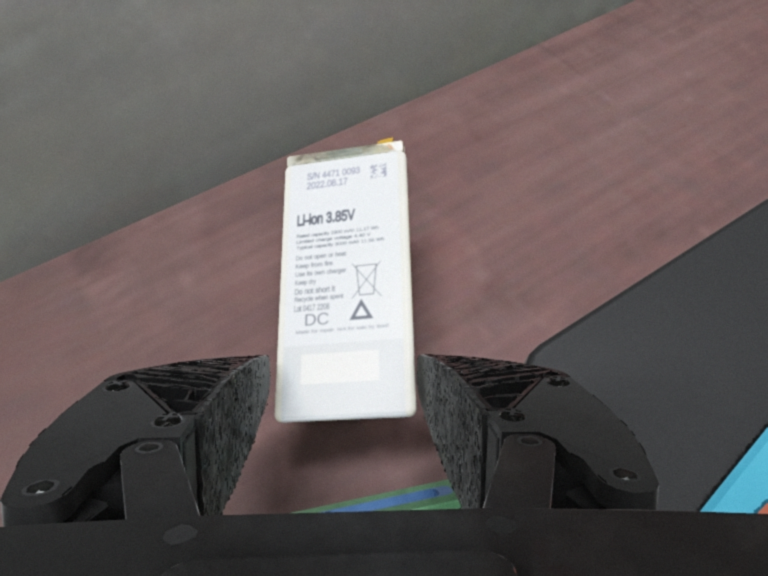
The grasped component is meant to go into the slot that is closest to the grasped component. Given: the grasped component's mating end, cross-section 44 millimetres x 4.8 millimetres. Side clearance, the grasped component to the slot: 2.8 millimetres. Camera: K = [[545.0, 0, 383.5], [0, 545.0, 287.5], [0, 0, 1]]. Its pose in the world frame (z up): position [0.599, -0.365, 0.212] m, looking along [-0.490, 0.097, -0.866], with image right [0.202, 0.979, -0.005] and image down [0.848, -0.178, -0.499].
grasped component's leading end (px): [344, 419]
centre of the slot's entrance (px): [358, 508]
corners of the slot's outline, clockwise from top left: [279, 521], [435, 488], [441, 495], [274, 531]
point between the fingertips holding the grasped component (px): [344, 369]
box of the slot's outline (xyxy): [274, 488, 441, 531]
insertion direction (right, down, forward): [0.19, 0.97, -0.14]
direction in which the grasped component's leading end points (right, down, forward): [0.02, 0.94, -0.33]
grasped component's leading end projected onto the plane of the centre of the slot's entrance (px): [360, 512]
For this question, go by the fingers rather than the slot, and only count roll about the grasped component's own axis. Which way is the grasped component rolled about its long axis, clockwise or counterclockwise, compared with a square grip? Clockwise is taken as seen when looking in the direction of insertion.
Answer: clockwise
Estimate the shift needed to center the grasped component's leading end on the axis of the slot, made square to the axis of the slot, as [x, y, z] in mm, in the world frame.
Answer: [-1.9, -0.4, -4.9]
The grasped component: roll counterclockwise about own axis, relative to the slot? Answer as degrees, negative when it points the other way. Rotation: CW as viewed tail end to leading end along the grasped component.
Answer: -15
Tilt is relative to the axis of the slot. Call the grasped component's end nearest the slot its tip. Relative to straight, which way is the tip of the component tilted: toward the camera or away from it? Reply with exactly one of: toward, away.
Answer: toward
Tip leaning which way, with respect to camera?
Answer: Toward the camera.
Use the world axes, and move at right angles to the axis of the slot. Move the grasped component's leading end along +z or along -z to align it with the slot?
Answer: -z
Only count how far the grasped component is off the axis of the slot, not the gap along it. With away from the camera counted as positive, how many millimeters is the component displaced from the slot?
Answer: -5.2 mm
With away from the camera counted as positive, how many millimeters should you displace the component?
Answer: 5.2 mm
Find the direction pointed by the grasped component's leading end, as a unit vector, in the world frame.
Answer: [0.97, -0.18, -0.18]
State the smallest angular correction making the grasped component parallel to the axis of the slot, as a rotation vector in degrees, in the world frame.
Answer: [4, 11, 9]
